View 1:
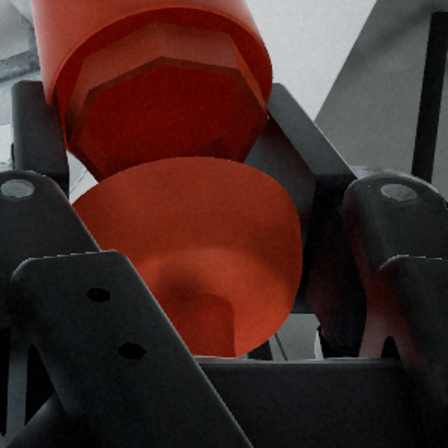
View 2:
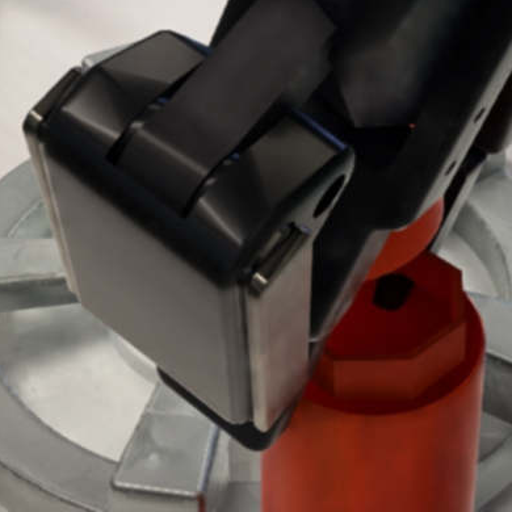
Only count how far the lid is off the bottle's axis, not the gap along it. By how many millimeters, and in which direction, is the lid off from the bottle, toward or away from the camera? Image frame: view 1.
8.0 mm away from the camera
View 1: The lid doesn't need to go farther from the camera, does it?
No, it doesn't.
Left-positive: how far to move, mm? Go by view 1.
-2.0 mm
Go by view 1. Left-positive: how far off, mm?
2.0 mm
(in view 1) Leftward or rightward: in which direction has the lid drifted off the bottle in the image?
Leftward
